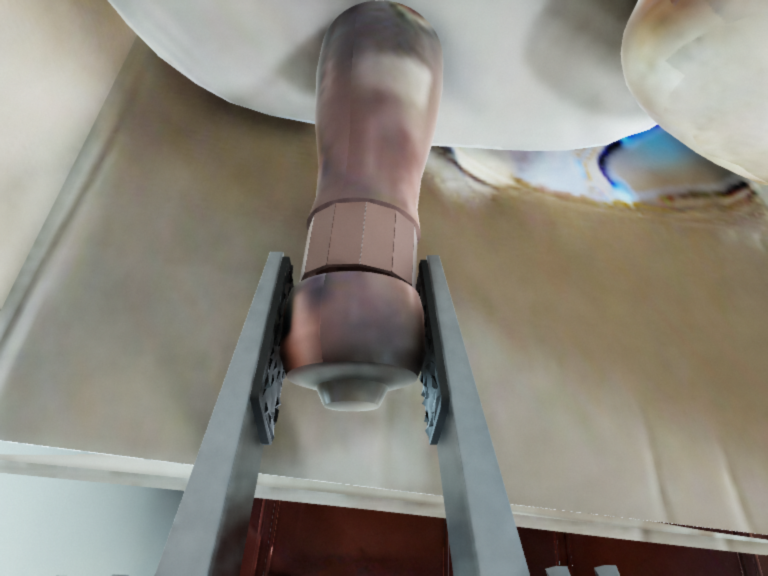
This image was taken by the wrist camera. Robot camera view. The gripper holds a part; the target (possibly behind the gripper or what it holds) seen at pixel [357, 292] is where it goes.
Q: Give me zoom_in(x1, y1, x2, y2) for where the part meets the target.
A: zoom_in(240, 170, 450, 380)
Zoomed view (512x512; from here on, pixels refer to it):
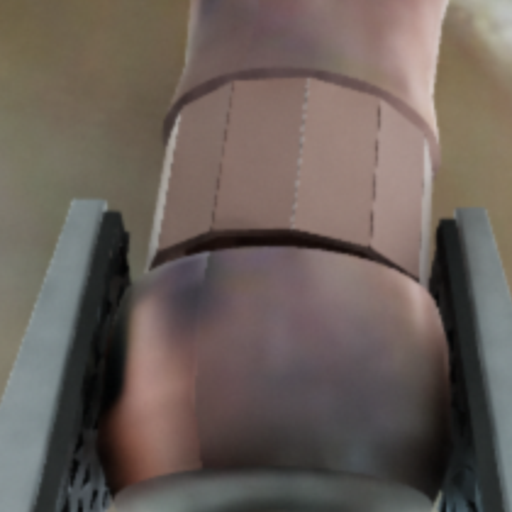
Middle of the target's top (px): (286, 298)
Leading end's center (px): (280, 320)
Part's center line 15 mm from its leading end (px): (276, 439)
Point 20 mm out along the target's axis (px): (269, 456)
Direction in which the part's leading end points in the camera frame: [0.00, -0.90, 0.43]
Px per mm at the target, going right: 8.2
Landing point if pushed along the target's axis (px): (282, 299)
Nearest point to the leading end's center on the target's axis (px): (284, 319)
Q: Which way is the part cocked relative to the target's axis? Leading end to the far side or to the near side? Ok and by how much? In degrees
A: 0°
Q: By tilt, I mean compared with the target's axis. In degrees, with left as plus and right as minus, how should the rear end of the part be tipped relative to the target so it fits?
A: +4°
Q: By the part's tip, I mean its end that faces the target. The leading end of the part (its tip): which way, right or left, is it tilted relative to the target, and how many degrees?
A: Left, 4°
